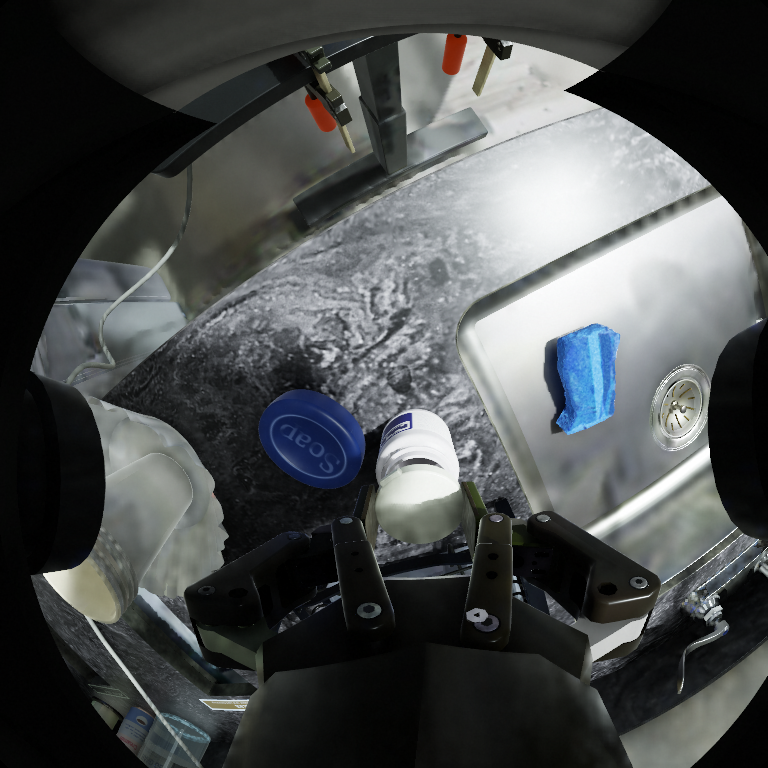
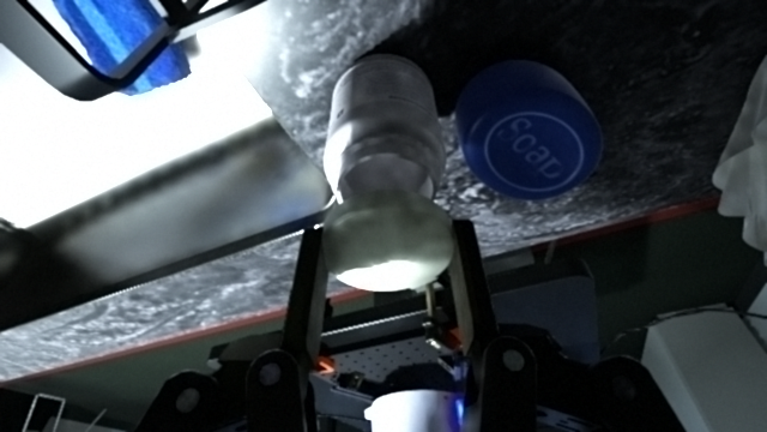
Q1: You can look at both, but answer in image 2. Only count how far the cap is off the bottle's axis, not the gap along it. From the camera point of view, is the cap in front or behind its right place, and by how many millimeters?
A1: Behind, 1.6 mm
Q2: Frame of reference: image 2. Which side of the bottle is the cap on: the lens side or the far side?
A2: the far side
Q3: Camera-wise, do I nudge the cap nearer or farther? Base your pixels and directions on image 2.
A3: nearer
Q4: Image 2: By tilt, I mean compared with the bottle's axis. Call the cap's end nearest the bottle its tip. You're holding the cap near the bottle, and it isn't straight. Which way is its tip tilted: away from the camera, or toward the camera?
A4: away
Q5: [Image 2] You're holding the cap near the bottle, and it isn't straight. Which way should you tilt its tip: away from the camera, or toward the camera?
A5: toward
